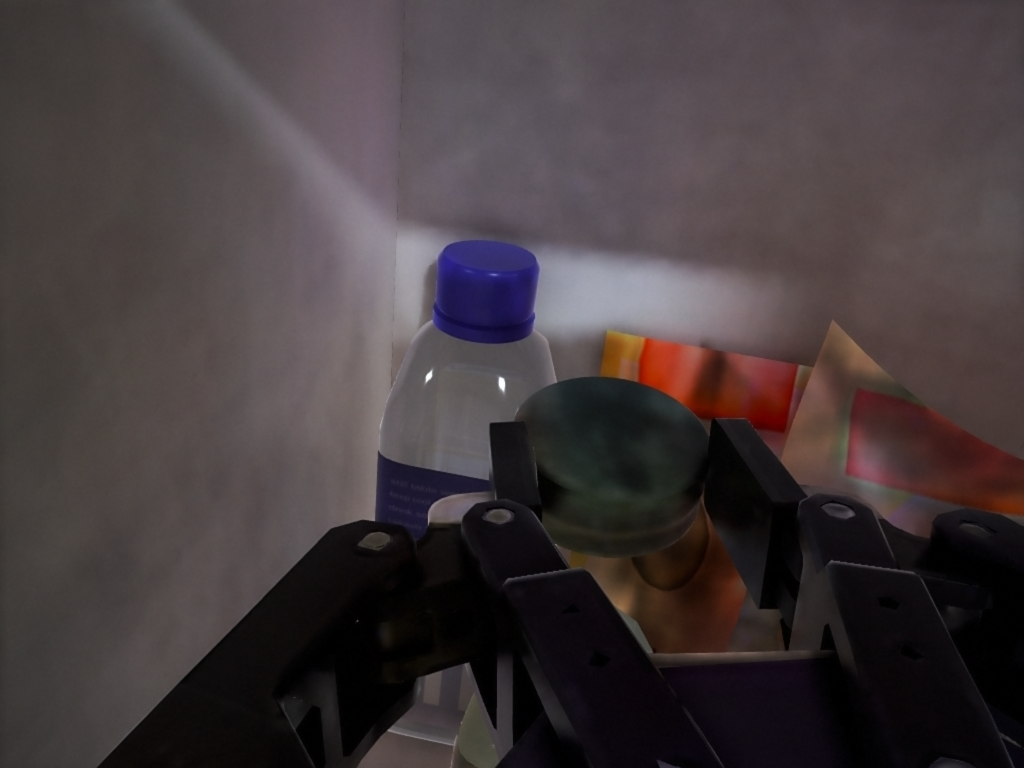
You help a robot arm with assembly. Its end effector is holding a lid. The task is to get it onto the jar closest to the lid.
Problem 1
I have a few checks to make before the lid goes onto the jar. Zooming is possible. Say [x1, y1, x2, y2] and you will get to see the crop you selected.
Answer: [330, 298, 800, 768]
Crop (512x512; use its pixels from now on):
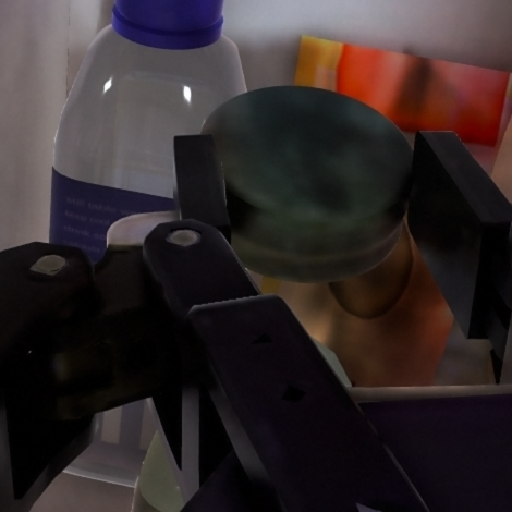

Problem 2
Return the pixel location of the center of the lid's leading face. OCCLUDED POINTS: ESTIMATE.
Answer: (295, 204)

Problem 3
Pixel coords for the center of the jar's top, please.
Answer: (265, 378)

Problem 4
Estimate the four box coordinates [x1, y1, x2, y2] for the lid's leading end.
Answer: [191, 139, 401, 283]

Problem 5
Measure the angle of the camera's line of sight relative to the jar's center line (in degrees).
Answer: 45.5 deg

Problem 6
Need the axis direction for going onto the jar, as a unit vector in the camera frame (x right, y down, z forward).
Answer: [-0.10, 0.88, 0.46]

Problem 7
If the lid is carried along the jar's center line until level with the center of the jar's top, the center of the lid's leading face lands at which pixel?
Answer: (267, 359)

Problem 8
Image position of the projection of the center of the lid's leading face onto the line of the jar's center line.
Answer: (295, 220)

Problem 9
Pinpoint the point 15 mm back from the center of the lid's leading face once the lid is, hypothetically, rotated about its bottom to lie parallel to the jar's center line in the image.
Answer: (307, 143)

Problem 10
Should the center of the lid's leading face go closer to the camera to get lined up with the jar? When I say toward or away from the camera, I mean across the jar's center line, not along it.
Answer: yes

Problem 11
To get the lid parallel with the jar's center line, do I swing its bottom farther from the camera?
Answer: no

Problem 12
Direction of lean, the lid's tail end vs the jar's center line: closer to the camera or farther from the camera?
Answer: closer

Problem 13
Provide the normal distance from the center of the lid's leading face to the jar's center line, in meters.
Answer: 0.0059 m
